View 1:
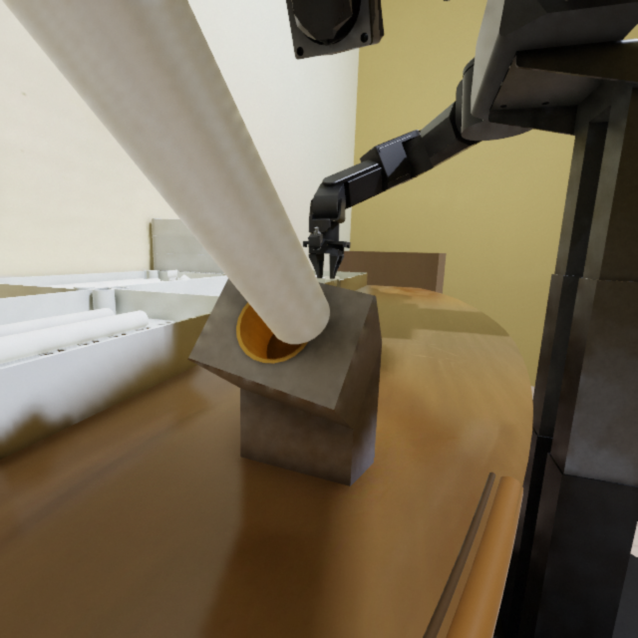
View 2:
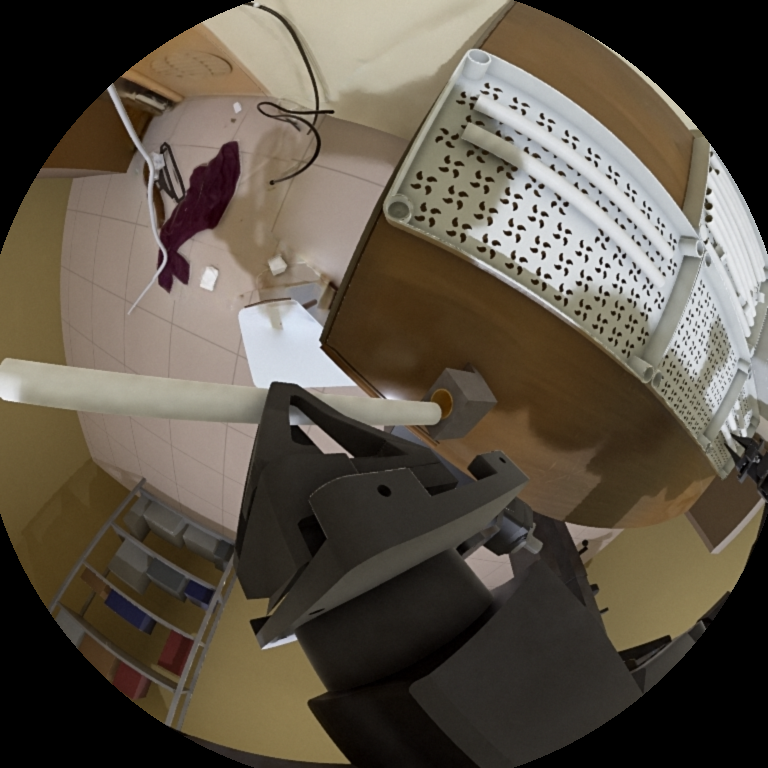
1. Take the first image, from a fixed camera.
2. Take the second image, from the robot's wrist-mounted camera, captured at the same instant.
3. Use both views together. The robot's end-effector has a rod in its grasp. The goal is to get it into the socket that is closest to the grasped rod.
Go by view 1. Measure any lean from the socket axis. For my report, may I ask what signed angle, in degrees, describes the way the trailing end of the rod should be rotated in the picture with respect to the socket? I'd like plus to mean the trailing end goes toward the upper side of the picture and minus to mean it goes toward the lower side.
-6°
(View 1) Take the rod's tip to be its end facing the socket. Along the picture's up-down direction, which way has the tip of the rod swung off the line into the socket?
Downward
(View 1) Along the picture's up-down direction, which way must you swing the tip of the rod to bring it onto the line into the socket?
Upward
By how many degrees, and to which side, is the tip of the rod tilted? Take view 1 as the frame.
4° to the right
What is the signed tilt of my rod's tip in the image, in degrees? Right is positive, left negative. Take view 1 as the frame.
4°
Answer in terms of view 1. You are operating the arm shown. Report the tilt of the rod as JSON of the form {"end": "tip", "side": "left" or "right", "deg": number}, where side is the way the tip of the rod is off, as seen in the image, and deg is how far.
{"end": "tip", "side": "right", "deg": 4}
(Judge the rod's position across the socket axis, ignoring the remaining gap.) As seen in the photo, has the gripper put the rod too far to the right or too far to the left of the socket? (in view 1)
It has put it too far to the right.
